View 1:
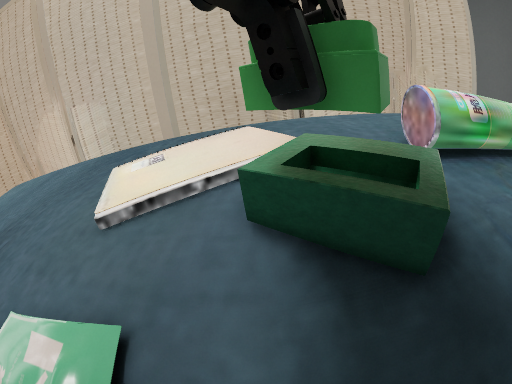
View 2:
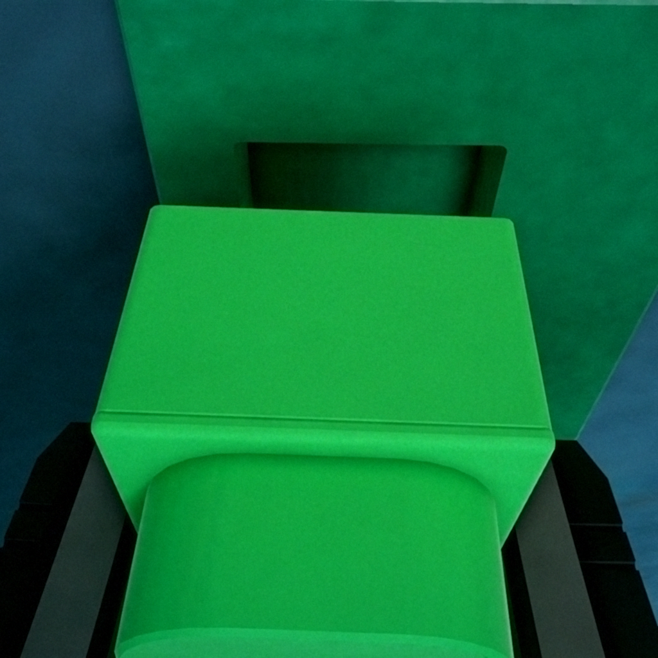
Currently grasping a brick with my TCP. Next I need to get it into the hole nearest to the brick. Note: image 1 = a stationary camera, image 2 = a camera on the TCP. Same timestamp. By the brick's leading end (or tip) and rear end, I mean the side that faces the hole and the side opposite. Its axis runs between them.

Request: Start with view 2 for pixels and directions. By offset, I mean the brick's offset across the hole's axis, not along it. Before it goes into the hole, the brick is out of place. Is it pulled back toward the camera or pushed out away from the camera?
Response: Pulled back
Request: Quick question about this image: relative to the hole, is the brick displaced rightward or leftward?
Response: It's displaced leftward.
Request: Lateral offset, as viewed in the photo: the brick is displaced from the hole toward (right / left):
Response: Left
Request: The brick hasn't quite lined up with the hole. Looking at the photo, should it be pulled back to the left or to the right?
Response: It should be pulled back to the right.
